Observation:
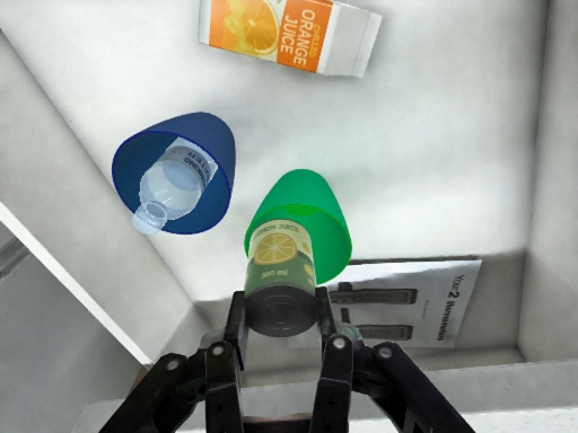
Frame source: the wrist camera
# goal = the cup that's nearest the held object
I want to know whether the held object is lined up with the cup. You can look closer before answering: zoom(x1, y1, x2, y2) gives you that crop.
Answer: zoom(150, 120, 430, 400)
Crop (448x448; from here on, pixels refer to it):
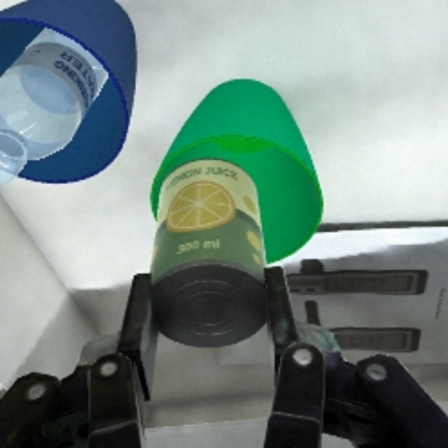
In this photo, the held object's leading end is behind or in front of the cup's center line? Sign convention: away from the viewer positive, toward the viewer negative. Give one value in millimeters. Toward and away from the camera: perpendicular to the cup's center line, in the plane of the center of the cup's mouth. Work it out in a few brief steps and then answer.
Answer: Leading end at (208, 196), cup at (235, 208)
Gap along the axis ≈ 3.1 mm
Pushed straight in, it lands at (209, 191)
Its miss has a component of 12.9 px toward the viewer
Scale that way ≈ 1.71 px/mm
Offset = 12.9 / 1.71 = 7.5 mm
Final answer: -7.5
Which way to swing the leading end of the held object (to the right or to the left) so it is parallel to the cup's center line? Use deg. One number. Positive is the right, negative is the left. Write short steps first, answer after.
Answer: Leading end at (208, 196)
50 mm back along its center line: (208, 282)
If it were straight, that would be at (194, 283)
The difference has a component of 14.0 px to the right
At about 2.77 px/mm, that's 14.0 / 2.77 = 5.1 mm
Its back end leans asin(5.1 / 50) = 6° that way, so its leading end points to the left
Final answer: 6
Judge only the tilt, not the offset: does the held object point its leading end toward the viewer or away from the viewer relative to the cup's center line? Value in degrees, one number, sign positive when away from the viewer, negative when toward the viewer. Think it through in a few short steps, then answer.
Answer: Leading end at (208, 196)
50 mm back along its center line: (208, 282)
If it were straight, that would be at (194, 283)
The difference has a component of 2.5 px toward the viewer
At about 1.86 px/mm, that's 2.5 / 1.86 = 1.3 mm
Its back end leans asin(1.3 / 50) = 1° that way, so its leading end points away from the viewer
Final answer: 1
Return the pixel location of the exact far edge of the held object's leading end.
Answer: (205, 231)
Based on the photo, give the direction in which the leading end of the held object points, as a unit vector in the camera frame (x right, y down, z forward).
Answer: [-0.02, -0.56, 0.83]
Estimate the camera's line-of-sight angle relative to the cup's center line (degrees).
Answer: 41
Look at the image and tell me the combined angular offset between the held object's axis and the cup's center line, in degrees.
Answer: 6
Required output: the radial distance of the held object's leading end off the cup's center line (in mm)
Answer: 14.7
